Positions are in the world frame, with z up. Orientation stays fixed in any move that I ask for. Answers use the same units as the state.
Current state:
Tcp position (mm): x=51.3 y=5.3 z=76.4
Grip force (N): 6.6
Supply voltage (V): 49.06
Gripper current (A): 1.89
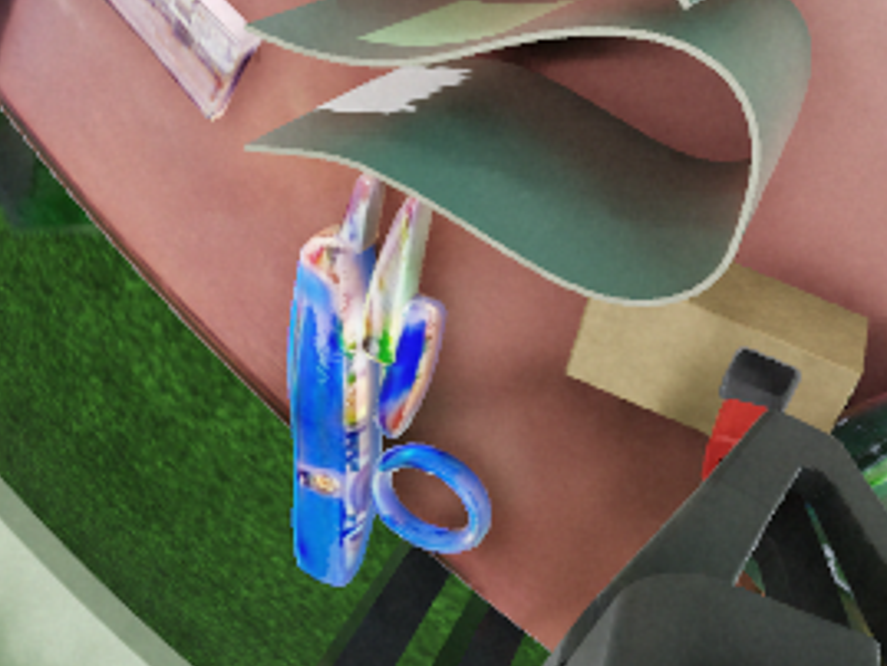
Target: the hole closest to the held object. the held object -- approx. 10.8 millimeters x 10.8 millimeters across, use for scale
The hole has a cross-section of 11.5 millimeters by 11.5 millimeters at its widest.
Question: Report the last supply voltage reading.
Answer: 49.06 V
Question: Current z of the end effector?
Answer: 76.4
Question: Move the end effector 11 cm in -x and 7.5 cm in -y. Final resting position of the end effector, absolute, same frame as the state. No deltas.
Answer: x=-58.7 y=-69.7 z=76.4
